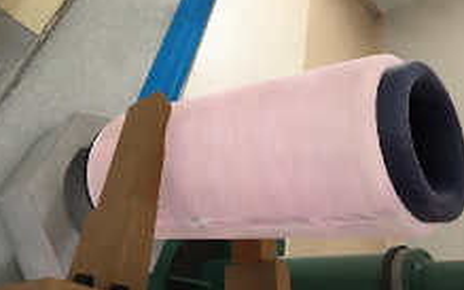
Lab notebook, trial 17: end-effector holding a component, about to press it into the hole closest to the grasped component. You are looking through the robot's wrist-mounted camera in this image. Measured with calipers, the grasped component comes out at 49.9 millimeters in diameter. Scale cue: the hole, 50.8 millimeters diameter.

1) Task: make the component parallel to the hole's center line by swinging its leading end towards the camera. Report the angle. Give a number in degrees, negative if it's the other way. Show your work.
Leading end at (135, 173)
50 mm back along its center line: (217, 163)
If it were straight, that would be at (220, 146)
The difference has a component of 7.1 px towards the camera
At about 2.09 px/mm, that's 7.1 / 2.09 = 3.4 mm
Its rear end leans asin(3.4 / 50) = 4° that way, so its leading end points away from the camera
So: 4
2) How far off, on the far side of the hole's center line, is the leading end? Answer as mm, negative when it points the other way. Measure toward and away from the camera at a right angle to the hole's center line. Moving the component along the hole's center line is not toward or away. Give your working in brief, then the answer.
Leading end at (135, 173), hole at (115, 191)
Gap along the axis ≈ 24.4 mm
Pushed straight in, it lands at (105, 183)
Its miss has a component of 7.5 px towards the camera
Scale that way ≈ 1.92 px/mm
Offset = 7.5 / 1.92 = 3.9 mm
So: -3.9
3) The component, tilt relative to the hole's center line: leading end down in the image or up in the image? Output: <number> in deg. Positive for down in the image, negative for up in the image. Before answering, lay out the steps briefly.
Leading end at (135, 173)
50 mm back along its center line: (217, 163)
If it were straight, that would be at (220, 146)
The difference has a component of 16.1 px down in the image
At about 3.13 px/mm, that's 16.1 / 3.13 = 5.1 mm
Its rear end leans asin(5.1 / 50) = 6° that way, so its leading end points up in the image
So: -6
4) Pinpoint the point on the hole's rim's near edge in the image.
(64, 207)
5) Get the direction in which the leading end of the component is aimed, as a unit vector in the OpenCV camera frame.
[-0.63, 0.21, 0.74]
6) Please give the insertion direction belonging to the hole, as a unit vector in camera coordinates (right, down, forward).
[-0.65, 0.32, 0.68]
